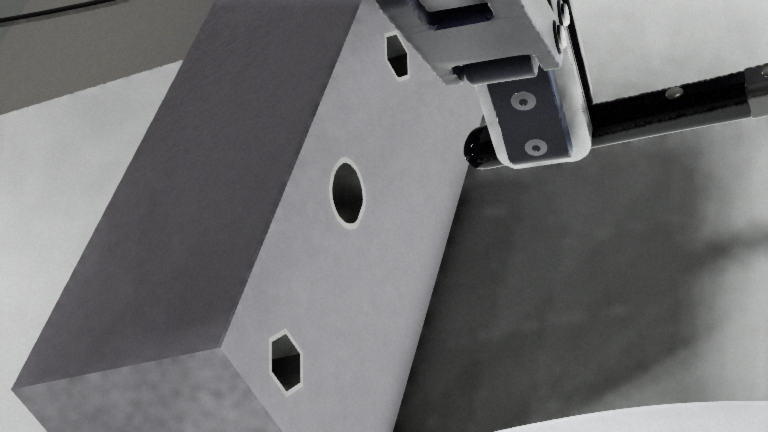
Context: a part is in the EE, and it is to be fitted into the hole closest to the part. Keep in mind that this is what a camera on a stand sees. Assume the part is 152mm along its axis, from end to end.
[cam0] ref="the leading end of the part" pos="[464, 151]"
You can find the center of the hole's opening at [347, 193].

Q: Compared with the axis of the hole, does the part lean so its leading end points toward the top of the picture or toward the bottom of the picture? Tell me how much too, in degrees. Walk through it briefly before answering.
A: Leading end at [464, 151]
50 mm back along its center line: [668, 109]
If it were straight, that would be at [659, 102]
The difference has a component of 8.8 px toward the bottom of the picture
At about 4.34 px/mm, that's 8.8 / 4.34 = 2.0 mm
Its tail end leans asin(2.0 / 50) = 2° that way, so its leading end points toward the top of the picture
=> Up, 2°
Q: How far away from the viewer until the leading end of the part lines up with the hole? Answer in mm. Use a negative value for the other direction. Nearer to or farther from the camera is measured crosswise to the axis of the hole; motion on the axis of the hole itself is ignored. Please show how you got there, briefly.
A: Leading end at [464, 151], hole at [347, 193]
Gap along the axis ≈ 34.5 mm
Pushed straight in, it lands at [342, 181]
Its miss has a component of 2.2 px toward the viewer
Scale that way ≈ 1.87 px/mm
Offset = 2.2 / 1.87 = 1.2 mm
=> 1.2
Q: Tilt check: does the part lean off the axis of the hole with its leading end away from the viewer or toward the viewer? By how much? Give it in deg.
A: Toward, 10°
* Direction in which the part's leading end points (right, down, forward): [-0.94, 0.18, 0.29]
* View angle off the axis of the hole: 62°
